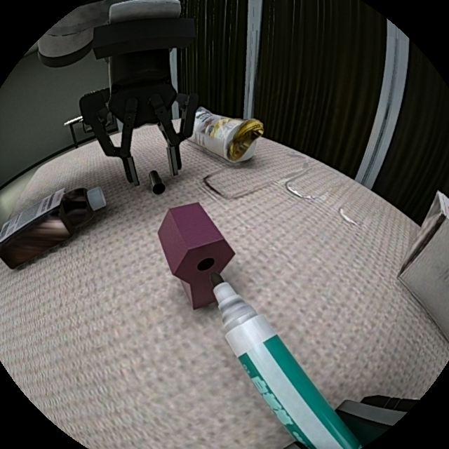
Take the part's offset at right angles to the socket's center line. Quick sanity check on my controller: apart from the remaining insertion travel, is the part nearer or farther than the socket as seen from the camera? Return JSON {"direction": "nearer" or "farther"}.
{"direction": "nearer"}
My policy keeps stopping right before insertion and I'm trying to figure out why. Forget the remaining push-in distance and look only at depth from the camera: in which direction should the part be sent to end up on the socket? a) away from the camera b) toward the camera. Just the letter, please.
a
